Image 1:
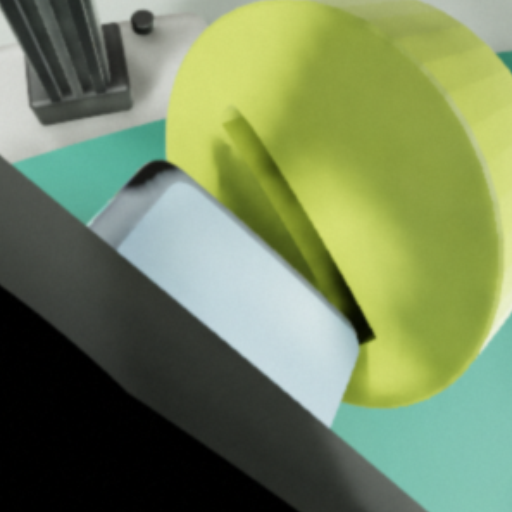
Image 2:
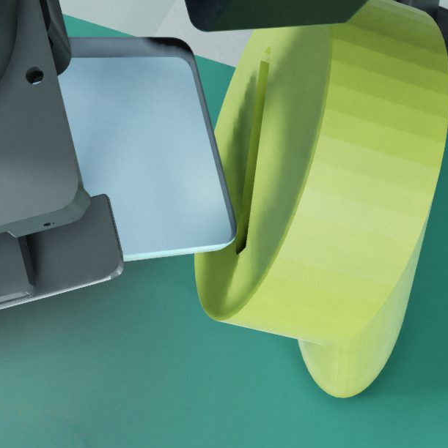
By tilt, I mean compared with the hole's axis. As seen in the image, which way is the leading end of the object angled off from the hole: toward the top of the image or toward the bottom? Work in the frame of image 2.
top
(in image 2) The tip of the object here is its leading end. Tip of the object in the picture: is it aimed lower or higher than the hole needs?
higher
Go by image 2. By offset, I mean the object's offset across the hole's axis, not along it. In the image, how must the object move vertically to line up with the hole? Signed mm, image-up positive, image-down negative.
+1.7 mm
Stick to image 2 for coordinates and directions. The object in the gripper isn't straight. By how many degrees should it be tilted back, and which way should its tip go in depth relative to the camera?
18°, tip toward the camera
